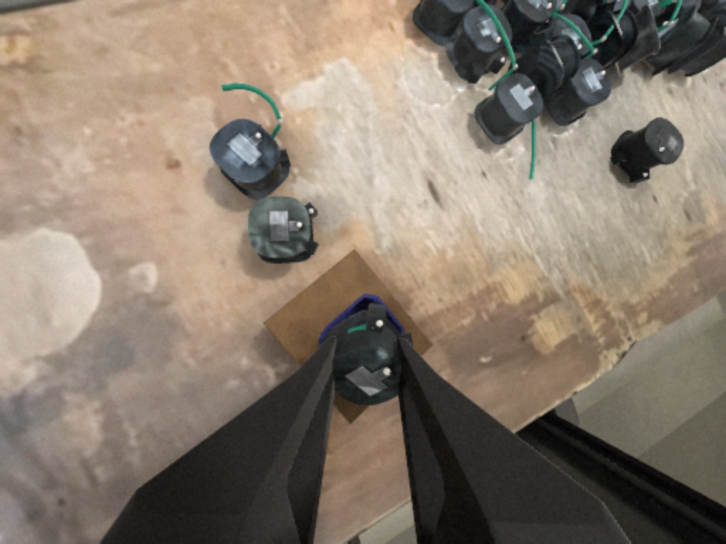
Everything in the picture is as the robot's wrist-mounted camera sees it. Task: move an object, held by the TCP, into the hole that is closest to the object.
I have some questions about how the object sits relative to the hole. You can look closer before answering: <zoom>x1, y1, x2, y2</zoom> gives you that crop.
<zoom>300, 280, 450, 430</zoom>
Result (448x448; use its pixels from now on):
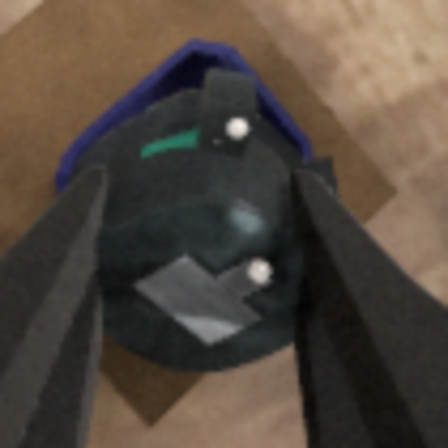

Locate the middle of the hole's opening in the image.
(195, 182)

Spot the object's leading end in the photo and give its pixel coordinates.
(207, 181)

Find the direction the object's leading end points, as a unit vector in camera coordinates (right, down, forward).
[0.02, -0.50, 0.87]

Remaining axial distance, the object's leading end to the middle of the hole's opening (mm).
Hard to tell at this size: roughly 2 to 16 mm. A closer look would help.

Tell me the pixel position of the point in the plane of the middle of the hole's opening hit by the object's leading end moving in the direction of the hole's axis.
(194, 166)

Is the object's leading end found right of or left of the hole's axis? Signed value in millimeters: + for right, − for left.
-0.2

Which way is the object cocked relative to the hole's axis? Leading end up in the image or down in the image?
up

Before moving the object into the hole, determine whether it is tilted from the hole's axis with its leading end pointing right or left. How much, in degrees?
right, 9°

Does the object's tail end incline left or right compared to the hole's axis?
left

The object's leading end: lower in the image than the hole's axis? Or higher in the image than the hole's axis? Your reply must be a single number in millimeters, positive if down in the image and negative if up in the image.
-2.9
